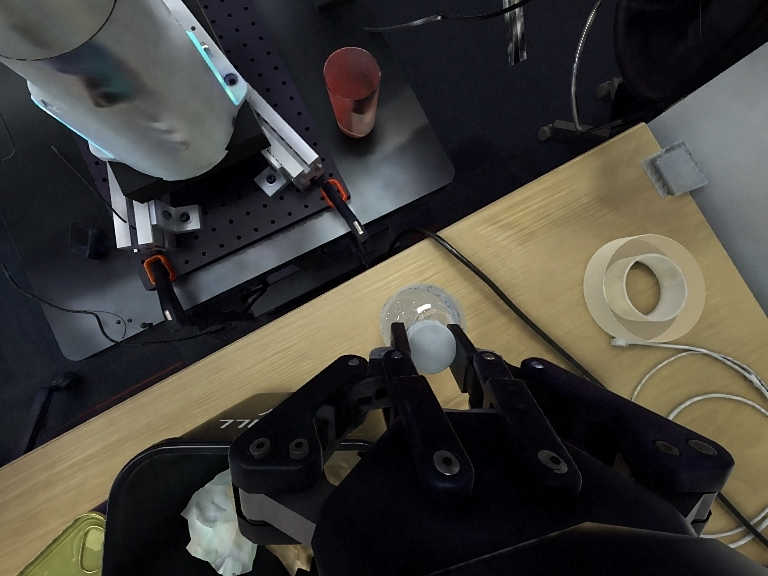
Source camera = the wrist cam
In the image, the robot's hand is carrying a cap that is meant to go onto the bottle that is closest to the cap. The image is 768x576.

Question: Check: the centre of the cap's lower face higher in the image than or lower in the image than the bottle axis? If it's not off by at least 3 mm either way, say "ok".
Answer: lower
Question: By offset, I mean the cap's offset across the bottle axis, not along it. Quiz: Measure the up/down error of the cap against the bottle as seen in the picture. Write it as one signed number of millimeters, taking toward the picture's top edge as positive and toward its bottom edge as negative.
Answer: -7.8 mm
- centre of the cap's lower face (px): (426, 344)
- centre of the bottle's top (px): (436, 328)
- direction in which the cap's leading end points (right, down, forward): [-0.04, 0.00, 1.00]
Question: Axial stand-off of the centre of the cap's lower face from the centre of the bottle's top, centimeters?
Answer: Hard to tell from nearly end-on: roughly 0.00 to 1.10 cm. A look from the side would help.
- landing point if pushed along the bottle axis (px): (424, 342)
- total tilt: 4°
